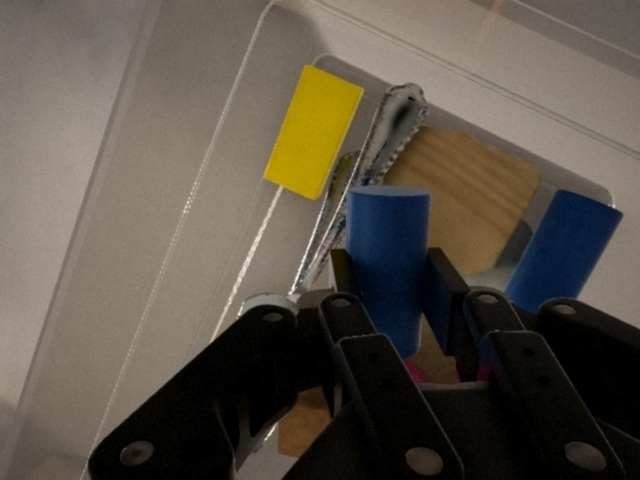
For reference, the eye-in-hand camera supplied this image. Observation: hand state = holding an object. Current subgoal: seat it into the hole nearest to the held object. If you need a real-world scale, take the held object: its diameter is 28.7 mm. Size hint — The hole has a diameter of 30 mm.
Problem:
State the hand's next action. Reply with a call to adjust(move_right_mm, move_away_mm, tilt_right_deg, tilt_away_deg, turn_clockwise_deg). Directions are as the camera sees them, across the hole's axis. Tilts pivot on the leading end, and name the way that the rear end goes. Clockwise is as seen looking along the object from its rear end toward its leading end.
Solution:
adjust(-0.1, -2.0, 0, 1, 0)
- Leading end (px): (380, 344)
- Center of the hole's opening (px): (378, 375)
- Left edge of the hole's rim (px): (338, 371)
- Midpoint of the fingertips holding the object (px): (382, 273)
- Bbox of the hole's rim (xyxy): [338, 357, 419, 397]
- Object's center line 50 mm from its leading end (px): (387, 212)
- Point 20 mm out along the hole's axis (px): (381, 326)
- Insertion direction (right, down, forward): [-0.03, 0.97, 0.22]
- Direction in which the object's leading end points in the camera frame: [-0.02, 0.97, 0.24]
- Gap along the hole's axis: 0.0119 m
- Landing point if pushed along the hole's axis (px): (378, 373)
